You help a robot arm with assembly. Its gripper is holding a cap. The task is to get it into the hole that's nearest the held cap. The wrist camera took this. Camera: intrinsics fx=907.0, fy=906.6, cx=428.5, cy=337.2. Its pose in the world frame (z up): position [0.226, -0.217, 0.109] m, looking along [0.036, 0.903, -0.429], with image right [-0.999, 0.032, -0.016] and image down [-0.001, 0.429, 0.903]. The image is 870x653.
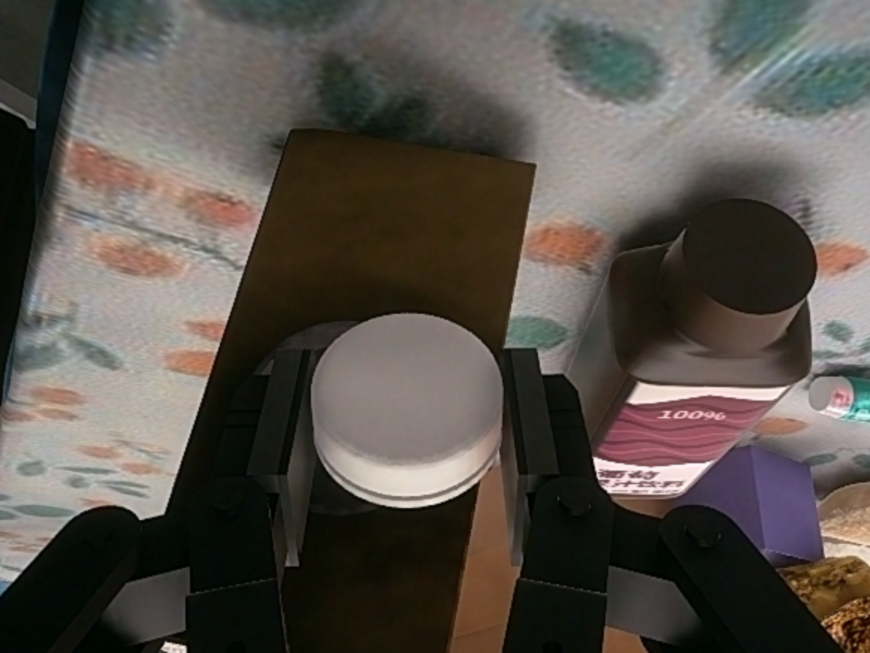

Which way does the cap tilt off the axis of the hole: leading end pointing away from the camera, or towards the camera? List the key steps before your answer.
If it were straight, the cap would be seen about 20° from end-on
It's seen about 34° from end-on
Its back end leans 34 - 20 = 14° away from the camera, so its leading end points towards the camera
Final answer: Towards
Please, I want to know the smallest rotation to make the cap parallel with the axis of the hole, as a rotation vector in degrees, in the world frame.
[-14, 1, -1]
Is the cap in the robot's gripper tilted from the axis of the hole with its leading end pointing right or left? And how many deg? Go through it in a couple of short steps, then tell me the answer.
Leading end at [408, 425]
10 mm back along its center line: [407, 395]
If it were straight, that would be at [407, 407]
The difference has a component of 1.6 px right
At about 5.27 px/mm, that's 1.6 / 5.27 = 0.3 mm
Its back end leans asin(0.3 / 10) = 2° that way, so its leading end points left
Final answer: Left, 2°
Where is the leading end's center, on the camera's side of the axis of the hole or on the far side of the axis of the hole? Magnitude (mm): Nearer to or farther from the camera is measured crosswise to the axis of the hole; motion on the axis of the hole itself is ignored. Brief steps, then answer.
Leading end at [408, 425], hole at [343, 413]
Gap along the axis ≈ 7.0 mm
Pushed straight in, it lands at [408, 436]
Its miss has a component of 32.6 px towards the camera
Scale that way ≈ 4.55 px/mm
Offset = 32.6 / 4.55 = 7.2 mm
Final answer: Camera's side, 7.2 mm
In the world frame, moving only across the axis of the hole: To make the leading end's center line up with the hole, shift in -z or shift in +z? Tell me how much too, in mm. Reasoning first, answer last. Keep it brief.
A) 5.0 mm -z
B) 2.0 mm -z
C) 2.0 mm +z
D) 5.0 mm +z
Move right ≈ -12.8 mm, along [-0.98, 0.04, -0.17]
Move away from the camera ≈ 7.2 mm, along [0.17, -0.01, -0.99]
z: -12.8 × -0.17 + 7.2 × -0.99 = -5.0 mm
Final answer: A
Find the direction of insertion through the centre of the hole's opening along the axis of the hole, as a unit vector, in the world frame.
[0.04, 1.00, 0.00]
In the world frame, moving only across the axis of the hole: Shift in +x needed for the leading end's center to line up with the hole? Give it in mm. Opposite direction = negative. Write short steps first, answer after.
Move right ≈ -12.8 mm, along [-0.98, 0.04, -0.17]
Move away from the camera ≈ 7.2 mm, along [0.17, -0.01, -0.99]
x: -12.8 × -0.98 + 7.2 × 0.17 = 13.8 mm
Final answer: 13.8
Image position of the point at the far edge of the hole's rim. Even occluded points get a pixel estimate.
[332, 328]
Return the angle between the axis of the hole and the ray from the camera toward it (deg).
21°
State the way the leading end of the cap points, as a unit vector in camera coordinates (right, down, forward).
[0.00, 0.64, 0.77]
